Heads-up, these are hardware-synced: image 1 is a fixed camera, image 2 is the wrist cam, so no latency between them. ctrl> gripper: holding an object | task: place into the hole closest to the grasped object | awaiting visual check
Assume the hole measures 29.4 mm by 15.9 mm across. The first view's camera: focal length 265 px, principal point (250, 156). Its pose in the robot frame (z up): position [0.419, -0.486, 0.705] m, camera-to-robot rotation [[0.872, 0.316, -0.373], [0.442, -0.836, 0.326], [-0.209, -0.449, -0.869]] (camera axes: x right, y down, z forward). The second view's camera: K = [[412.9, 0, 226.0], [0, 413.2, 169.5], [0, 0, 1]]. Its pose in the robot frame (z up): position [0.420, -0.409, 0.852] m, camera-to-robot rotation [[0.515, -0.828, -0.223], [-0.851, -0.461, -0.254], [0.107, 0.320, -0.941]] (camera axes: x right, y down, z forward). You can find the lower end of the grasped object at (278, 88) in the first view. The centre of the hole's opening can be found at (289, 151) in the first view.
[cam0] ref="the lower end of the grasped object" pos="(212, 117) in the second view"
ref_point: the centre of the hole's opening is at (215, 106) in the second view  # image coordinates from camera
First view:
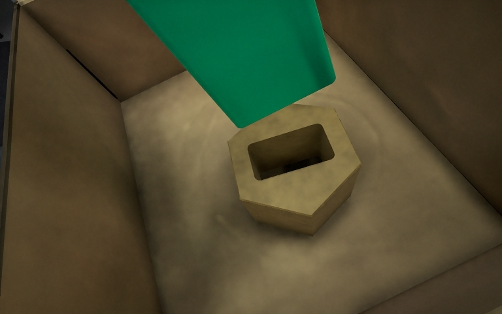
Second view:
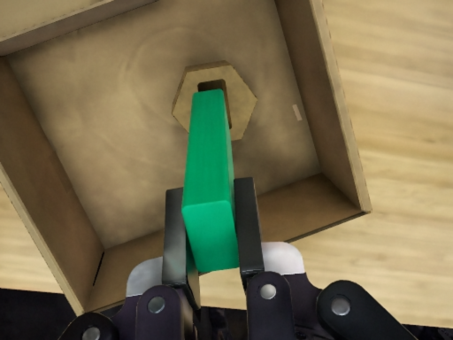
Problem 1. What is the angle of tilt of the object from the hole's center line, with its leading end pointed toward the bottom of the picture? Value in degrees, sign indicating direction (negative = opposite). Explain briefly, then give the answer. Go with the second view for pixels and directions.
Leading end at (212, 117)
50 mm back along its center line: (212, 171)
If it were straight, that would be at (221, 143)
The difference has a component of 29.0 px toward the bottom of the picture
At about 2.44 px/mm, that's 29.0 / 2.44 = 11.9 mm
Its rear end leans asin(11.9 / 50) = 14° that way, so its leading end points toward the top of the picture
Answer: -14
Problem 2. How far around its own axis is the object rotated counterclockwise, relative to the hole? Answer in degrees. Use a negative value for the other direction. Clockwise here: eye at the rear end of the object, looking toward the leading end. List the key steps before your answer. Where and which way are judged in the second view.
Across its leading end, its midline runs from (197, 119) to (227, 114)
Matched to the hole, that would run from (197, 119) to (227, 115)
So it's rolled about 1° counterclockwise
Answer: +1
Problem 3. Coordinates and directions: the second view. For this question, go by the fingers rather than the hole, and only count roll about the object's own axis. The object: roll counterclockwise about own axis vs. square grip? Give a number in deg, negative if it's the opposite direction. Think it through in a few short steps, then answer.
Across its leading end, its midline runs from (197, 119) to (227, 114)
Square in the fingers, that would run from (197, 119) to (227, 114)
So it's rolled about 0°
Answer: 0
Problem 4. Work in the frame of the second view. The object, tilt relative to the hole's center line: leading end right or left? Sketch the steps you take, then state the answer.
Leading end at (212, 117)
50 mm back along its center line: (212, 171)
If it were straight, that would be at (221, 143)
The difference has a component of 9.0 px left
At about 2.54 px/mm, that's 9.0 / 2.54 = 3.5 mm
Its rear end leans asin(3.5 / 50) = 4° that way, so its leading end points right
Answer: Right
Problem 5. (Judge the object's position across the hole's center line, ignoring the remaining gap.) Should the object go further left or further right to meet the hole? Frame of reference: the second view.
right
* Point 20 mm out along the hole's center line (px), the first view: (283, 119)
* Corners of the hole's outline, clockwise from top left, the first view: (246, 145), (320, 122), (336, 157), (255, 181)
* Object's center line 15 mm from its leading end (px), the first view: (254, 46)
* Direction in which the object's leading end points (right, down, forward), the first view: [0.44, 0.46, 0.77]
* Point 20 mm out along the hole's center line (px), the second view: (218, 113)
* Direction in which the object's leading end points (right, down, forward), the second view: [-0.03, -0.54, 0.84]
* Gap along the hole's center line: 29.4 mm
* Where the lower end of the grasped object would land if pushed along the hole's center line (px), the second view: (208, 106)
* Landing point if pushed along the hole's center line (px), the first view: (287, 142)
